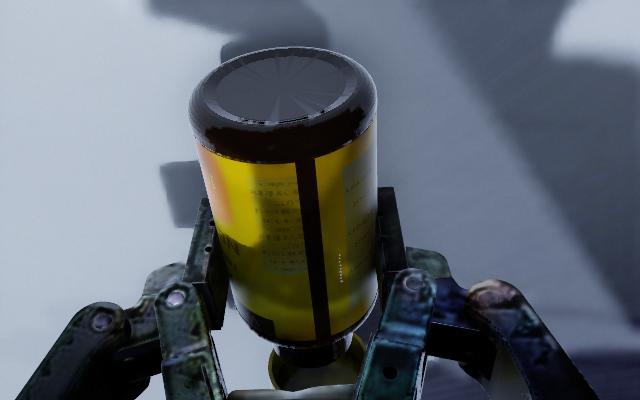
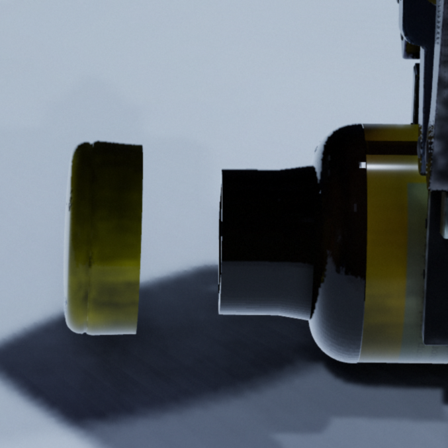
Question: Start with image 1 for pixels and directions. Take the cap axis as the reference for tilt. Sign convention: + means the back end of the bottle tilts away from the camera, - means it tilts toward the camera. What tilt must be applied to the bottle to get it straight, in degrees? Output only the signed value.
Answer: +1.8

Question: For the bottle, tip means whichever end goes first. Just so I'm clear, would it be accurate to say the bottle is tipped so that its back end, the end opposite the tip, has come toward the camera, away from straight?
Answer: Yes

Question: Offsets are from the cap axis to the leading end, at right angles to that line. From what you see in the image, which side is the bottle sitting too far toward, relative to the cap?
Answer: The left

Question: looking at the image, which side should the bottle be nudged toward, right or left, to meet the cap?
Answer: right

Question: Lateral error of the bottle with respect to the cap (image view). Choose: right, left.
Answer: Left
